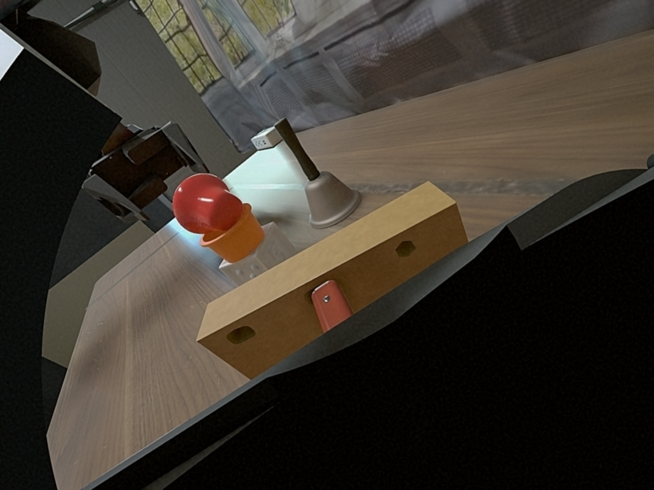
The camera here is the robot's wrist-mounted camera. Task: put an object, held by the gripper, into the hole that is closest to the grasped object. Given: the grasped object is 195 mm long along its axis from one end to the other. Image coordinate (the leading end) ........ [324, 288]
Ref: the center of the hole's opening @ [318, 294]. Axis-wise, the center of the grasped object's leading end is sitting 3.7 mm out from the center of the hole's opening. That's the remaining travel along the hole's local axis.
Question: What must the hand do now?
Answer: Tilt the object's rear end 8° to the left, pivoting on its leading end. Move the object 4.0 mm to the left and 7.2 mm away from the viewer. Then push it straight in.
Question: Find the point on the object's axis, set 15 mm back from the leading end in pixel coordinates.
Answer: [332, 306]
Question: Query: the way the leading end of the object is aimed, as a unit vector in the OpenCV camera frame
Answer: [-0.28, -0.50, 0.82]
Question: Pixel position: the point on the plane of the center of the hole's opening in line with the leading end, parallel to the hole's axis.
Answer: [323, 284]
